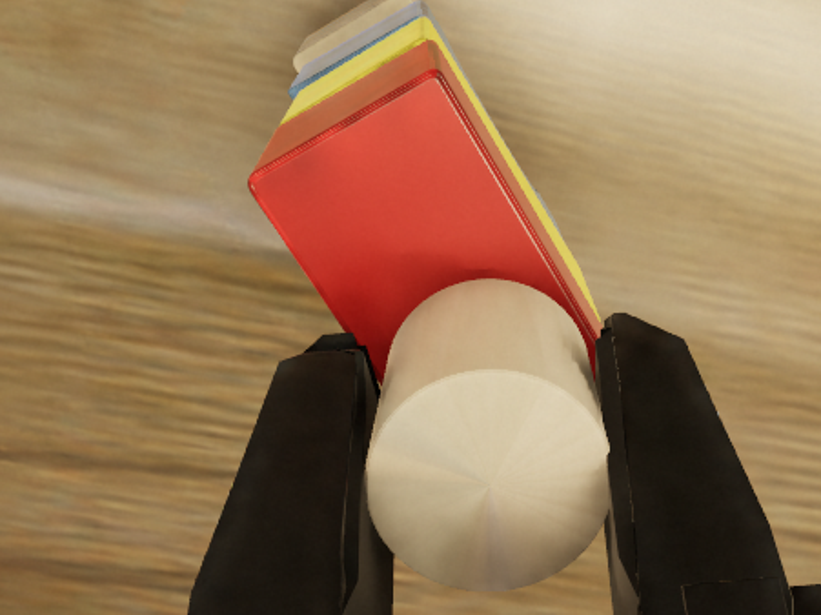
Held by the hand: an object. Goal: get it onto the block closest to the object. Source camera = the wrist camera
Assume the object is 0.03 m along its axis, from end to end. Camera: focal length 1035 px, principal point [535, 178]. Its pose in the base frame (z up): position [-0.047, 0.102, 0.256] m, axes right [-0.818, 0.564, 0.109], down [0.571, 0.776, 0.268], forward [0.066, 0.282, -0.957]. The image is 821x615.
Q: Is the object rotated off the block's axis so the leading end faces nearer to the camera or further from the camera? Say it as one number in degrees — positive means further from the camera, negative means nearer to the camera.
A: 1

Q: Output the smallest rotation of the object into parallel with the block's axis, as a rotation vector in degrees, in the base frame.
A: [-3, -2, 0]

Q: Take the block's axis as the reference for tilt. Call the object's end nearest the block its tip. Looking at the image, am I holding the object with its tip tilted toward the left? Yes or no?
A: No

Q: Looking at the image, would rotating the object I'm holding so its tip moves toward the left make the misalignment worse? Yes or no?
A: No

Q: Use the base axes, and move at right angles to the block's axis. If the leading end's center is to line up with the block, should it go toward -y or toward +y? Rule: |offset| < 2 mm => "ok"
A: -y

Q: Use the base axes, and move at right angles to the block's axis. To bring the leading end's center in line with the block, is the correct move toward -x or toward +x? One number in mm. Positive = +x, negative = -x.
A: -1.7

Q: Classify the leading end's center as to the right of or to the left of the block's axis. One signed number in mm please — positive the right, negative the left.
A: 3.8

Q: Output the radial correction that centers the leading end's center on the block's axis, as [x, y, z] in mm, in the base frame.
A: [-1.7, -10.9, 0.0]

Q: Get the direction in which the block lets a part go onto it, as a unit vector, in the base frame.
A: [0.00, 0.00, -1.00]

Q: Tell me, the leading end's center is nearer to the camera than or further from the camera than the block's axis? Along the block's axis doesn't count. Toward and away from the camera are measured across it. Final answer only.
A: Further

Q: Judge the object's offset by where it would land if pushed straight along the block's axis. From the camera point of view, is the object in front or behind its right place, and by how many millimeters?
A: Behind, 10.4 mm

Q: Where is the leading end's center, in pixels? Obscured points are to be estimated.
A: [488, 372]

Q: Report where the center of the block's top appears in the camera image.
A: [453, 306]

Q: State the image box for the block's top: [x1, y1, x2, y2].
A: [238, 65, 646, 517]

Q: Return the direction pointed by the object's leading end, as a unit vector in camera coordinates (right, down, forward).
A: [-0.05, -0.25, 0.97]

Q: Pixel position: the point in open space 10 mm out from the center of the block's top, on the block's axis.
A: [456, 335]

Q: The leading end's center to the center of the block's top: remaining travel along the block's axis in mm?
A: 1.3 mm

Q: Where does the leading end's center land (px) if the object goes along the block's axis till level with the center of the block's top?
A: [488, 368]

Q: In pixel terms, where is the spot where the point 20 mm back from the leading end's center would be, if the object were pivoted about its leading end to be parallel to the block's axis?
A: [499, 444]

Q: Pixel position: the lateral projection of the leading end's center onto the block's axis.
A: [454, 309]

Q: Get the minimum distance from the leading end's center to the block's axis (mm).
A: 11.0 mm
